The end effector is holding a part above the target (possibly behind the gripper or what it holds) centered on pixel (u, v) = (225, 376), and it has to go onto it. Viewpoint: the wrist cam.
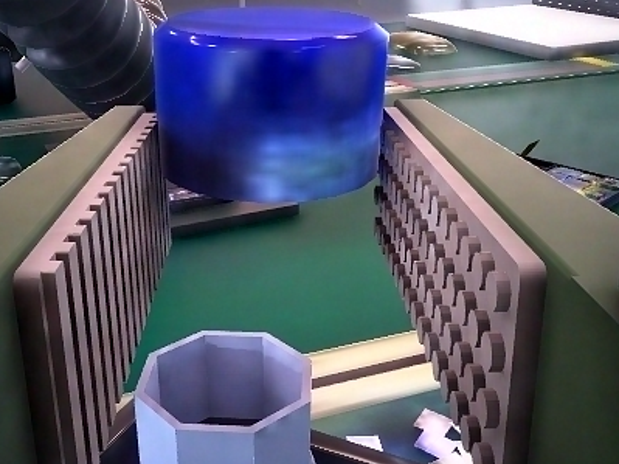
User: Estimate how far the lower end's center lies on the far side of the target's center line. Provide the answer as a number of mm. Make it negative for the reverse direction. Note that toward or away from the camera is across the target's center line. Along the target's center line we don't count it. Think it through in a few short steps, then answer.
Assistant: Lower end at (268, 162), target at (225, 376)
Gap along the axis ≈ 30.8 mm
Pushed straight on, it lands at (269, 331)
Its miss has a component of 43.7 px to the far side
Scale that way ≈ 3.32 px/mm
Offset = 43.7 / 3.32 = 13.2 mm
Answer: 13.2

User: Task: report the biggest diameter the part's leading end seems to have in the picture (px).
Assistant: 219

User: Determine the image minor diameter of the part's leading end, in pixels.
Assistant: 71

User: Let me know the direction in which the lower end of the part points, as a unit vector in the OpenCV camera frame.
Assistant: [0.00, 0.91, 0.41]
